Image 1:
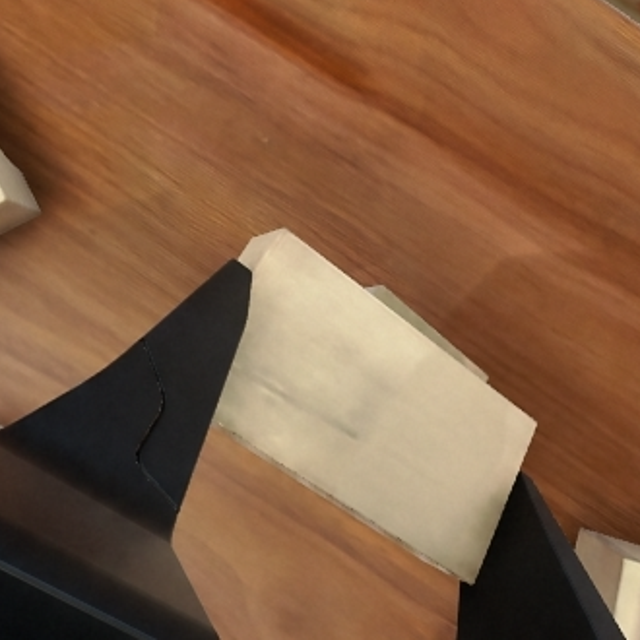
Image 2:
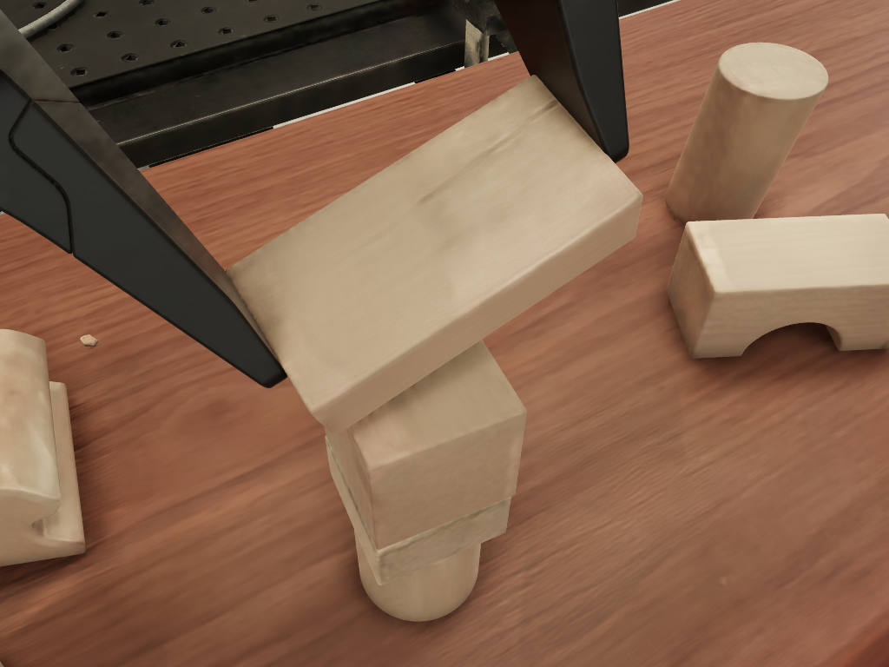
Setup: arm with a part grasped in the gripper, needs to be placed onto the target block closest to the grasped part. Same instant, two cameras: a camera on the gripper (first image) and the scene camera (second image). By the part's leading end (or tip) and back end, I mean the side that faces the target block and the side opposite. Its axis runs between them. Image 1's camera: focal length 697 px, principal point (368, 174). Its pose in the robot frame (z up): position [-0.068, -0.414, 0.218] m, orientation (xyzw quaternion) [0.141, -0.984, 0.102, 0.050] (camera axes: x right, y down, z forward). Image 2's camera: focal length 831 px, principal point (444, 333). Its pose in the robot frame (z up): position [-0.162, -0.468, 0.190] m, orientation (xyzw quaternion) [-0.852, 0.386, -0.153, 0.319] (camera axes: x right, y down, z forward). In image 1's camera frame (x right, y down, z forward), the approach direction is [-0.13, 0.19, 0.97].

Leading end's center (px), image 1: (340, 402)
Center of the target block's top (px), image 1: (390, 387)
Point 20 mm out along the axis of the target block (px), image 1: (408, 400)
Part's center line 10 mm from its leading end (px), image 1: (368, 408)
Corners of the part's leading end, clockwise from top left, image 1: (252, 236), (488, 414), (425, 562), (150, 387)
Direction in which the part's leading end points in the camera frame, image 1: [-0.49, 0.18, 0.85]
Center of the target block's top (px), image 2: (416, 375)
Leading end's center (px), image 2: (441, 271)
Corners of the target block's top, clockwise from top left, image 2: (307, 344), (456, 294), (532, 408), (369, 472)
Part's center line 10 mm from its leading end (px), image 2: (432, 245)
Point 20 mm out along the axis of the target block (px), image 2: (415, 297)
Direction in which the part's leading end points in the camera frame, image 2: [0.14, 0.35, 0.93]
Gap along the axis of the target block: 15.5 mm
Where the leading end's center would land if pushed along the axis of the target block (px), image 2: (440, 331)
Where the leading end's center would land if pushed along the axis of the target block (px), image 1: (333, 392)
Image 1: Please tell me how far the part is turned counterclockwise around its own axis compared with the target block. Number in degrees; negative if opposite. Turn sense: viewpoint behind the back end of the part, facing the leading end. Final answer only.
6
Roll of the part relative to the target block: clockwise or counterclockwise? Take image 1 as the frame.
Counterclockwise
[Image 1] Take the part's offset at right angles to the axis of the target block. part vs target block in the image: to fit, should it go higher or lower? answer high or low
high
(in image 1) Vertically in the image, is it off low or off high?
Low
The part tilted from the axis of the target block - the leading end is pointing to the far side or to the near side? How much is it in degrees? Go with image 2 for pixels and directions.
Far side, 21°
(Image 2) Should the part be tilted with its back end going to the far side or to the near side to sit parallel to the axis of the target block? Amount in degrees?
Far side, 21°
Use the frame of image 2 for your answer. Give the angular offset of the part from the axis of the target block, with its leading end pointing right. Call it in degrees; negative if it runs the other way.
9
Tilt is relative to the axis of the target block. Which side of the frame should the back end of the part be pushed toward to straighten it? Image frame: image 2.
Right
